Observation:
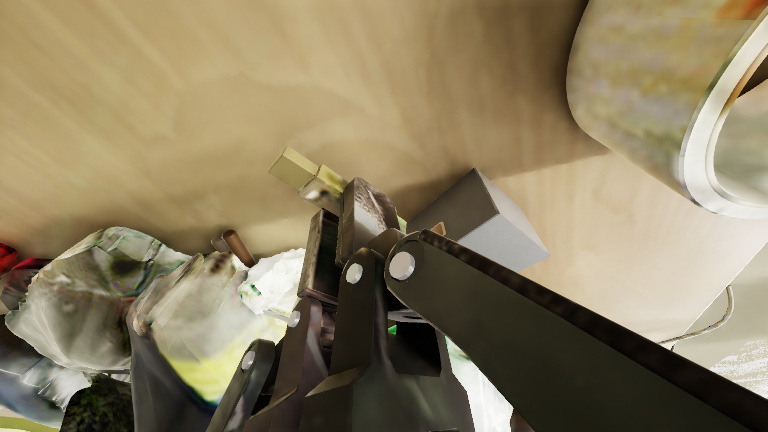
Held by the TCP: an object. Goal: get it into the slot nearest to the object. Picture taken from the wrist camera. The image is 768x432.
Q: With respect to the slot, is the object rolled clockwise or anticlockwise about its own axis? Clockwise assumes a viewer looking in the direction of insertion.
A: Clockwise
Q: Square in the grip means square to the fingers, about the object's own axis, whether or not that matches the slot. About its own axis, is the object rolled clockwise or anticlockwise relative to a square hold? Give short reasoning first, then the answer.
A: Across its leading end, its midline runs from (393, 239) to (394, 226)
Square in the fingers, that would run from (394, 238) to (392, 227)
So it's rolled about 15° clockwise
Answer: Clockwise
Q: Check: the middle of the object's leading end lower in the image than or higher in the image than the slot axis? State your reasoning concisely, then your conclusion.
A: Leading end at (393, 233), slot at (429, 237)
Gap along the axis ≈ 18.2 mm
Pushed straight in, it lands at (422, 250)
Its miss has a component of 14.3 px toward the bottom of the picture
Scale that way ≈ 2.08 px/mm
Offset = 14.3 / 2.08 = 6.9 mm
Answer: Lower
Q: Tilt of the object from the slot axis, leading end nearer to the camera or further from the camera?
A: Further
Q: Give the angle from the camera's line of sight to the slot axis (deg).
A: 54 degrees
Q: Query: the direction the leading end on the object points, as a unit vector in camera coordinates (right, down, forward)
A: [0.71, 0.47, 0.52]
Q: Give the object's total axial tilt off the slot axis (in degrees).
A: 7 degrees
